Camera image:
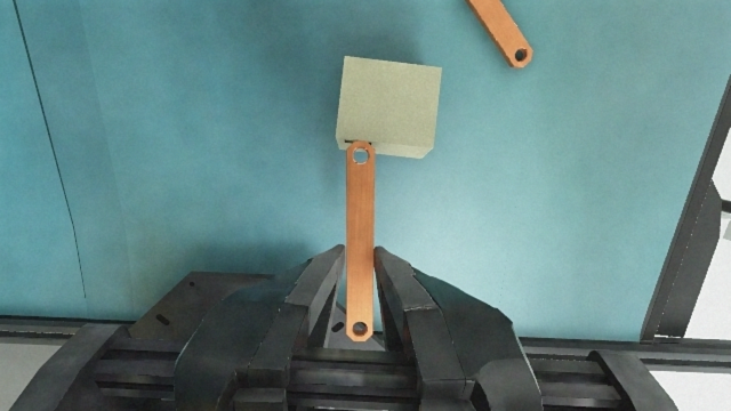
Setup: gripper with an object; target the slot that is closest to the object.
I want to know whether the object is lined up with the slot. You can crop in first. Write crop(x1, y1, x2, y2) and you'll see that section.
crop(300, 100, 460, 260)
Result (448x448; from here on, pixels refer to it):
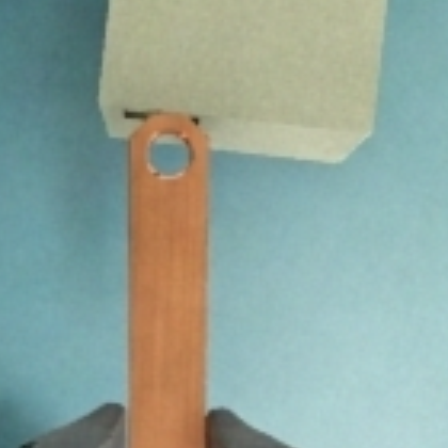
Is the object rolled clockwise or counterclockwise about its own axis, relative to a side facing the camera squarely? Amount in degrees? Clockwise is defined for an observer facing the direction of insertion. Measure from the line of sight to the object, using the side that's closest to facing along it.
1 deg clockwise
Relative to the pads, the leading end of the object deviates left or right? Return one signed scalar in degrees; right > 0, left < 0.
-2
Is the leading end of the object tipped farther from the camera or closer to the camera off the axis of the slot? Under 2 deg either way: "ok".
Closer
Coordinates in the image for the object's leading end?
(169, 115)
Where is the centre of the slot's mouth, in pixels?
(161, 118)
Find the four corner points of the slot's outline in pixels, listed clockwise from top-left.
(122, 109), (199, 118), (198, 126), (124, 118)
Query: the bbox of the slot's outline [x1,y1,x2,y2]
[122, 109, 199, 126]
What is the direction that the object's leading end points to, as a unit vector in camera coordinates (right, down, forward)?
[0.01, -0.99, -0.12]
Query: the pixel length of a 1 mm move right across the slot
5.2
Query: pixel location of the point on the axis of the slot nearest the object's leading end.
(159, 130)
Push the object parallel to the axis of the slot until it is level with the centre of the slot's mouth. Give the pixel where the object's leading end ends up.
(170, 101)
